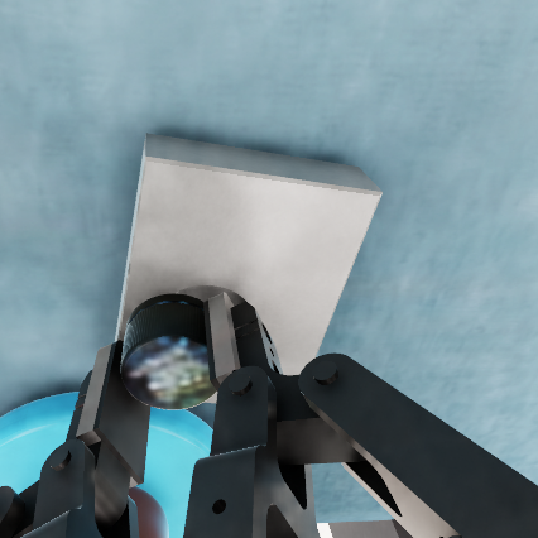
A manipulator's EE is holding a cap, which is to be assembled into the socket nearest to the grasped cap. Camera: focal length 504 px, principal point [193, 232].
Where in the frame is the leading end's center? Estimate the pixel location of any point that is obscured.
[173, 331]
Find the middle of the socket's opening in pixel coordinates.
[204, 327]
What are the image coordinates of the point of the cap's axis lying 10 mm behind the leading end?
[174, 353]
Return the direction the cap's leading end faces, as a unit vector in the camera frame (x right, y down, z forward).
[-0.06, -0.49, 0.87]
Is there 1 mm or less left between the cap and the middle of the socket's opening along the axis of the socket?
Yes
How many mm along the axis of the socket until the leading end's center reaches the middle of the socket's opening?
1 mm
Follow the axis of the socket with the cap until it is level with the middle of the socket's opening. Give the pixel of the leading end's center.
[173, 330]
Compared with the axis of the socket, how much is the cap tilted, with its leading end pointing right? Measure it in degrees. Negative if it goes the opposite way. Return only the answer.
1
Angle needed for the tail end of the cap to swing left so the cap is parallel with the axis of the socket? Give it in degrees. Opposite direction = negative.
-1
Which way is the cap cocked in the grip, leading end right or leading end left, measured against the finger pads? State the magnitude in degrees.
0°
